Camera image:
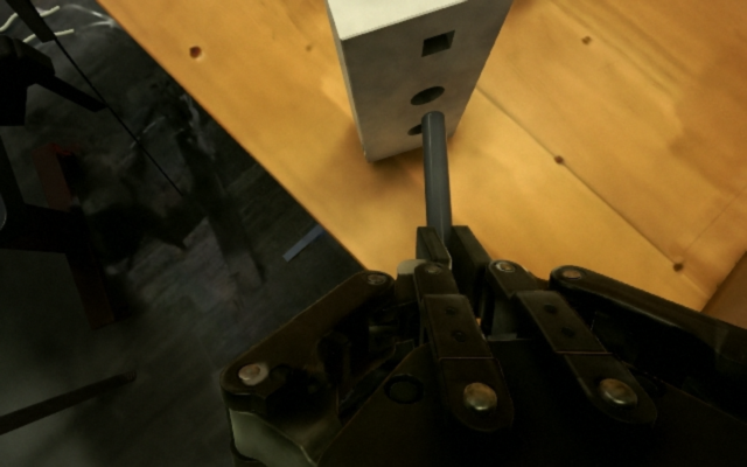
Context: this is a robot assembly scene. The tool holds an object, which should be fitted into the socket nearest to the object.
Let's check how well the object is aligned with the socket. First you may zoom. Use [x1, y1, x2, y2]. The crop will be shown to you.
[350, 30, 520, 200]
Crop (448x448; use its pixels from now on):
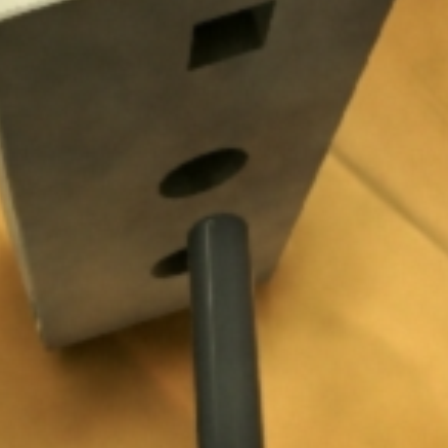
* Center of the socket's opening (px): (202, 174)
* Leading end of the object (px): (218, 225)
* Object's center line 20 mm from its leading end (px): (225, 328)
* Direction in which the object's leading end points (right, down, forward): [-0.02, -0.97, 0.25]
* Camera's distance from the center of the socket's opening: 20.7 cm
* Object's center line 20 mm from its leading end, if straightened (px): (253, 328)
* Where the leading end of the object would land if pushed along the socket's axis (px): (199, 167)

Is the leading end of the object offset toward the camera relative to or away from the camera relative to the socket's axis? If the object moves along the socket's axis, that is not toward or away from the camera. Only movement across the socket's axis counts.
Toward

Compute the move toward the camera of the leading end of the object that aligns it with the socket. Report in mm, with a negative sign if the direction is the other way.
-4

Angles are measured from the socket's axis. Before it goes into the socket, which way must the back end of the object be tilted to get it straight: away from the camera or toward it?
The back end must be tilted 12° away from the camera.

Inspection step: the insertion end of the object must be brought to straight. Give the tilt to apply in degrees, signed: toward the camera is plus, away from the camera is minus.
12°

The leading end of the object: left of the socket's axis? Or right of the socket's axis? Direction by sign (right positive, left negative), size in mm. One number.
0
